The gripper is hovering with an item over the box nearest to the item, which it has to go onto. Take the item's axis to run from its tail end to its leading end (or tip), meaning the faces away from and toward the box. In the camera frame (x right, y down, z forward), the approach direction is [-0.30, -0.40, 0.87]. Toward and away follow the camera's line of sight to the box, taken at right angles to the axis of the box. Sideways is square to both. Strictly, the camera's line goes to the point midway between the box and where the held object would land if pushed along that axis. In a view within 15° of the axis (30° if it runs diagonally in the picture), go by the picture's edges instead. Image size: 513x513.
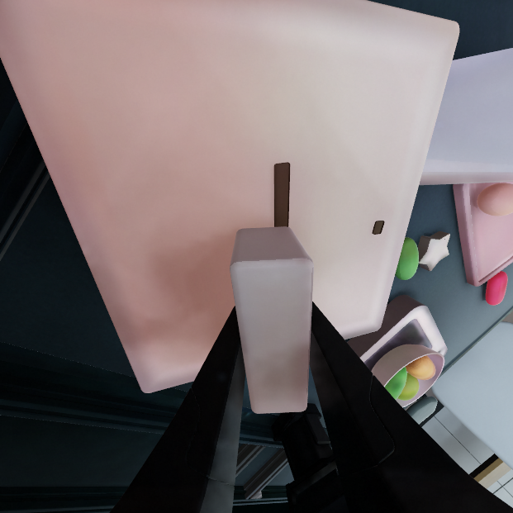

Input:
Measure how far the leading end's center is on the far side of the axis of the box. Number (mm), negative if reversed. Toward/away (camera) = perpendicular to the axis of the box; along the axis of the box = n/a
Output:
19.3
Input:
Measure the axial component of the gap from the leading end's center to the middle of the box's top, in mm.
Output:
3.8 mm
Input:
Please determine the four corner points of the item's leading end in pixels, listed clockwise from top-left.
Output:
[235, 228], [293, 224], [292, 349], [250, 352]
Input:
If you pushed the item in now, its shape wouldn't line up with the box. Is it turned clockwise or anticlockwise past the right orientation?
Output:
It's turned anticlockwise past it.
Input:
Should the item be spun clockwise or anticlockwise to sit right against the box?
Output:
clockwise
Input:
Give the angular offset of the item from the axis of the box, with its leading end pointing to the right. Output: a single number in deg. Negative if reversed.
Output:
13
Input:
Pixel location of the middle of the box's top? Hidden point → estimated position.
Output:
[282, 235]
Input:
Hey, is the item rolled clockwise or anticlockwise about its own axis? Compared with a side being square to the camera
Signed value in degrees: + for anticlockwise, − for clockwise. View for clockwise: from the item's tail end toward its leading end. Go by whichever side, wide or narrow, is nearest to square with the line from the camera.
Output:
-2
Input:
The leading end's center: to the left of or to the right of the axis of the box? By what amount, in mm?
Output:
Left, 23.8 mm
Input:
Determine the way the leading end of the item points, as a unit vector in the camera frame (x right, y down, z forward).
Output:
[-0.04, -0.44, 0.90]
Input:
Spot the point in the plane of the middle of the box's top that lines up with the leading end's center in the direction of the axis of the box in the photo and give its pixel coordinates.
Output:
[266, 294]
